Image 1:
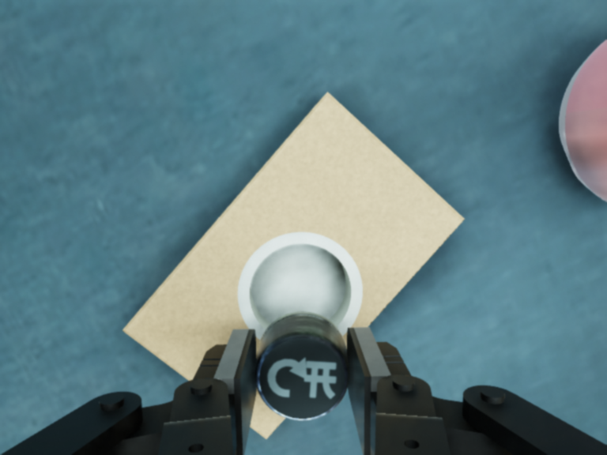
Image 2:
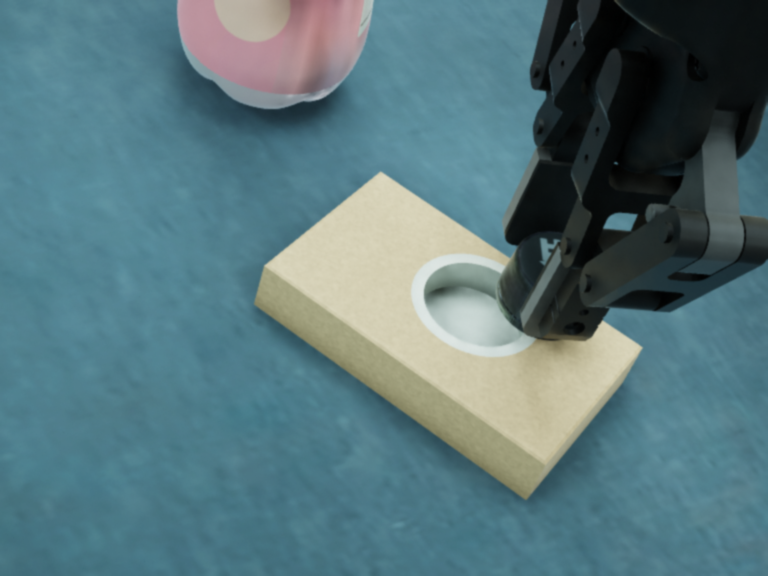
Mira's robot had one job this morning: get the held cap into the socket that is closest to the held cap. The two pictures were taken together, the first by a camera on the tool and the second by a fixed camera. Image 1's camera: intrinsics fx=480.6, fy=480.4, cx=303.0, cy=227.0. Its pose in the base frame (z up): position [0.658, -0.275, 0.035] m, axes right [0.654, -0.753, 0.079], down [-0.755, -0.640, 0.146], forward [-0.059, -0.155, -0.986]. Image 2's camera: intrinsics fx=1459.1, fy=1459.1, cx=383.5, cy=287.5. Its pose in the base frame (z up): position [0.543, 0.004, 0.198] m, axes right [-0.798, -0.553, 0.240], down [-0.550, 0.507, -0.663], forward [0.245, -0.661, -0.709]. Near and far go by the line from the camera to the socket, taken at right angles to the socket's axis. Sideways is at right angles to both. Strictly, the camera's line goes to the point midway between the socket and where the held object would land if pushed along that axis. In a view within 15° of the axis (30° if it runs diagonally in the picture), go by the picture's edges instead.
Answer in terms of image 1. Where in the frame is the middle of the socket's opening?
[300, 293]
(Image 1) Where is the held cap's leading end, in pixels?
[302, 353]
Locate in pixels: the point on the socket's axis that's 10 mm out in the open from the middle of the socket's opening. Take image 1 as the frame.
[303, 302]
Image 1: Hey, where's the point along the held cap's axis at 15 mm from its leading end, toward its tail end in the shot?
[302, 373]
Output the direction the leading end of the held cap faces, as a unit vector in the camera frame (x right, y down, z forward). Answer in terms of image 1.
[0.00, -0.15, 0.99]
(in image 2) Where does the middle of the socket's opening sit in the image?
[477, 303]
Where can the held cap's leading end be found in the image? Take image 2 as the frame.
[540, 302]
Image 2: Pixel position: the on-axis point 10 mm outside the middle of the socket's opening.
[486, 282]
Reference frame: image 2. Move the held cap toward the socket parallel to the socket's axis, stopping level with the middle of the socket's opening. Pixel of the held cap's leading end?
[537, 308]
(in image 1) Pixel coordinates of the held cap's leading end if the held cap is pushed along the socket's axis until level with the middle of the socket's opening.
[301, 350]
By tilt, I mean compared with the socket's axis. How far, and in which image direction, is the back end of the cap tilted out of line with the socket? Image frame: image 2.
2.1° to the right
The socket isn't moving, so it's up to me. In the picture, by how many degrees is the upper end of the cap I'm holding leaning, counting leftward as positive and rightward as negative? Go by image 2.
-2.1°
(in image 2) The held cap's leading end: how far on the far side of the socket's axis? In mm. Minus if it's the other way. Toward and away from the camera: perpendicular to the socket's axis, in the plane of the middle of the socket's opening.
+9.6
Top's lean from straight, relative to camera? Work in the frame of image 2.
4.1° toward the camera.
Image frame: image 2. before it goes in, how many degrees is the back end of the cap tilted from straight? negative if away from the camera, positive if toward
+4.1°
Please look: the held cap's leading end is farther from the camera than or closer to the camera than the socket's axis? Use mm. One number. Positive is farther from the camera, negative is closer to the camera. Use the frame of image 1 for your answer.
+20.1
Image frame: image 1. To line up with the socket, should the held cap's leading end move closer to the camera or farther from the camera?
Closer
